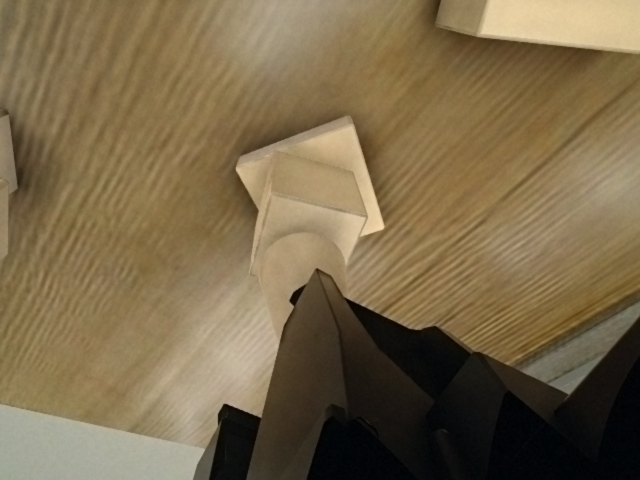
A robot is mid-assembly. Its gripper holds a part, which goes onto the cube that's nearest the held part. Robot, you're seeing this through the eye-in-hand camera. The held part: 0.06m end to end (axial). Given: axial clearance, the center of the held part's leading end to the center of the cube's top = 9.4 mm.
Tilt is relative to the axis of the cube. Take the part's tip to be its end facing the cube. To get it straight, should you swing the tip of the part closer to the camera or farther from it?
closer
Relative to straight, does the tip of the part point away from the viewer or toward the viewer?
away
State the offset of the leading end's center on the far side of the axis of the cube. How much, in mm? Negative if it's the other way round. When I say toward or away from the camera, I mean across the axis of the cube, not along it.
1.0
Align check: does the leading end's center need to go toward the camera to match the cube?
Yes
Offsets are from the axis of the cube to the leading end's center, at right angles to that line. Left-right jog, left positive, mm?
-1.5 mm
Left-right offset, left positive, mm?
1.5 mm
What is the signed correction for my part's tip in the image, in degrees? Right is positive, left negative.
4°
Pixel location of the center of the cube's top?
x=306, y=247
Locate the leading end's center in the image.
x=302, y=271
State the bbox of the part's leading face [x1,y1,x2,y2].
[258, 231, 345, 307]
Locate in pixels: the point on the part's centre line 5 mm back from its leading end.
x=304, y=280
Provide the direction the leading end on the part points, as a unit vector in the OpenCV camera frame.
[-0.14, -0.42, 0.90]
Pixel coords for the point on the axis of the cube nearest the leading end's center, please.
x=307, y=268
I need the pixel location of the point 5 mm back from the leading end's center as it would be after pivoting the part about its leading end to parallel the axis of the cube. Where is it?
x=303, y=283
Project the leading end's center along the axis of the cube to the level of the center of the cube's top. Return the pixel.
x=301, y=250
